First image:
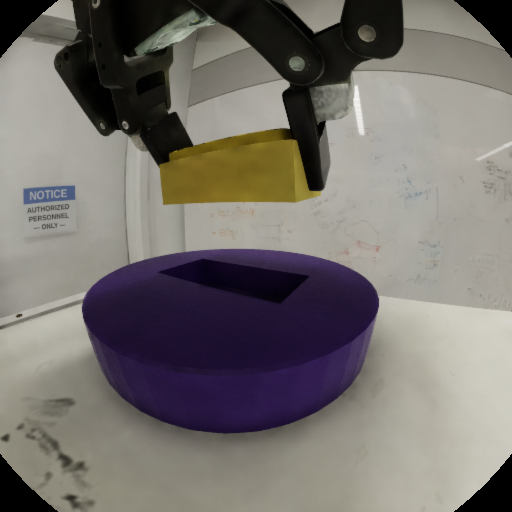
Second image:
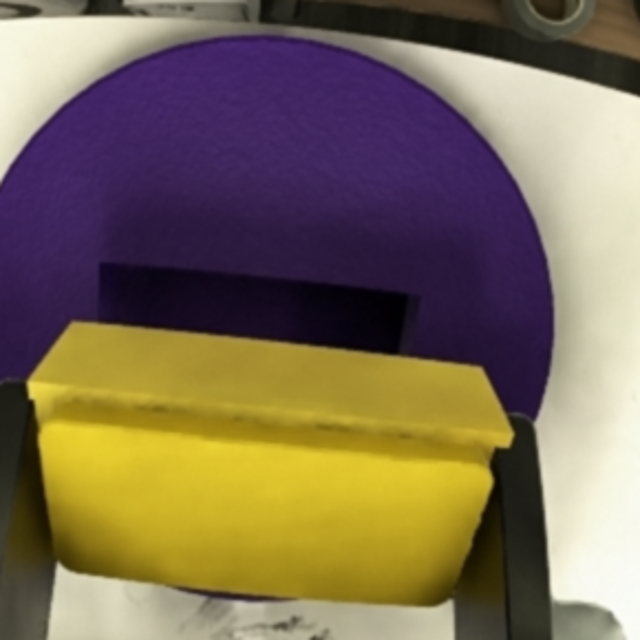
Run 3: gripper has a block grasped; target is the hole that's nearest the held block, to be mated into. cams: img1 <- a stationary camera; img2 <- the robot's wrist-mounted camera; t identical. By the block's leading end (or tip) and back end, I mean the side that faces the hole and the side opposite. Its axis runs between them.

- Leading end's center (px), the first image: (237, 198)
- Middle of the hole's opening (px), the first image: (229, 274)
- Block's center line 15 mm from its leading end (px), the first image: (235, 163)
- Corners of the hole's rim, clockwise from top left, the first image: (156, 272), (202, 258), (310, 275), (280, 303)
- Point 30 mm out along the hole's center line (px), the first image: (228, 209)
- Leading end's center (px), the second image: (267, 430)
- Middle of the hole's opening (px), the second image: (251, 356)
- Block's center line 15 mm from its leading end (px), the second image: (262, 487)
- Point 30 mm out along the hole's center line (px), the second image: (238, 414)
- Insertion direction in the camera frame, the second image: [-0.05, -0.40, 0.91]
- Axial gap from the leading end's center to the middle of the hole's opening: 34.9 mm
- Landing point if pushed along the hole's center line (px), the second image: (275, 360)
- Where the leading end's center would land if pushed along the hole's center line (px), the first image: (238, 276)

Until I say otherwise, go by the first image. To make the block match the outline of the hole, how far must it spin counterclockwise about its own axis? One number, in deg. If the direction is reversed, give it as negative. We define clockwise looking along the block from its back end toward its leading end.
+1

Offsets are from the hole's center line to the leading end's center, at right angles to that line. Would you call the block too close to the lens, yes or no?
Yes

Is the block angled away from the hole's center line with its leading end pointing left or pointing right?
Right

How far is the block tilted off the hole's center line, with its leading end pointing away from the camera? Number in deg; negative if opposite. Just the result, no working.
+6

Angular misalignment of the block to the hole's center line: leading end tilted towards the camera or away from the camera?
Away
